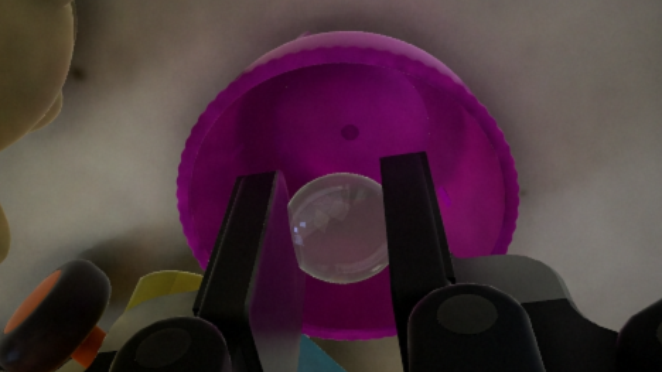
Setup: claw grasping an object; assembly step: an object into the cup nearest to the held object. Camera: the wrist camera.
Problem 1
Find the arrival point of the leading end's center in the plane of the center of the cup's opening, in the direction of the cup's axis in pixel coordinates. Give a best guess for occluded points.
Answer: (344, 208)
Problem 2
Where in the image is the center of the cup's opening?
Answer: (344, 212)
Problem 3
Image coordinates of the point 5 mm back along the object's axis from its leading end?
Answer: (341, 235)
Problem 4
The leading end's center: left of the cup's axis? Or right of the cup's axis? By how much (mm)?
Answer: Left, 0.2 mm
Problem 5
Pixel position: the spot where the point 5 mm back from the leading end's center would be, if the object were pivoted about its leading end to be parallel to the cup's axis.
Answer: (342, 239)
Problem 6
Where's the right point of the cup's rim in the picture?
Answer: (504, 222)
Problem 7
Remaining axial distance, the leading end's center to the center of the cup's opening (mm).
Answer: 4.2 mm
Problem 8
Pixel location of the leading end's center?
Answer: (343, 222)
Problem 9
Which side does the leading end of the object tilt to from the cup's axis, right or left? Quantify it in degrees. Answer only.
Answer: Right, 1 degree
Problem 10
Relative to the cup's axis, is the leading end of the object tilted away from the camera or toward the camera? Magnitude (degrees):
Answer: Away, 8 degrees
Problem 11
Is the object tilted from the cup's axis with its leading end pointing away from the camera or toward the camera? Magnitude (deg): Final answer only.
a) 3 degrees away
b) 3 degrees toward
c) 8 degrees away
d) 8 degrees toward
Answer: c
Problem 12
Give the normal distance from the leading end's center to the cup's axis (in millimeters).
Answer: 0.8 mm
